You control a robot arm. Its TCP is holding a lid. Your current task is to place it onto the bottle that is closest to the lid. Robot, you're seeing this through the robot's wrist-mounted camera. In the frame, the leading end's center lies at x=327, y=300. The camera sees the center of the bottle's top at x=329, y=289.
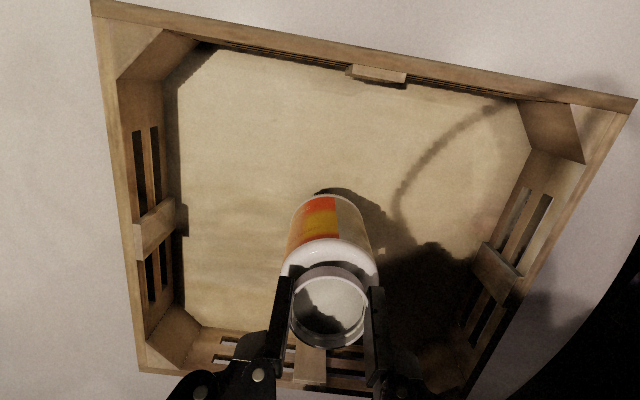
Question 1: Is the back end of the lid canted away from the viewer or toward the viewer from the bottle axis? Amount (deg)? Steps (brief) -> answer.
Leading end at x=327, y=300
10 mm back along its center line: x=328, y=312
If it were straight, that would be at x=328, y=315
The difference has a component of 2.6 px toward the viewer
At about 1.58 px/mm, that's 2.6 / 1.58 = 1.6 mm
Its back end leans asin(1.6 / 10) = 9° that way, so its leading end points away from the viewer
Answer: Toward, 9°
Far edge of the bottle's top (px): x=330, y=325
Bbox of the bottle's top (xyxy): [281, 248, 377, 324]
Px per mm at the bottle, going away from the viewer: 1.5
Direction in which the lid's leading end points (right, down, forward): [0.00, -0.23, 0.97]
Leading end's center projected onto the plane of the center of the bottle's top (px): x=327, y=290
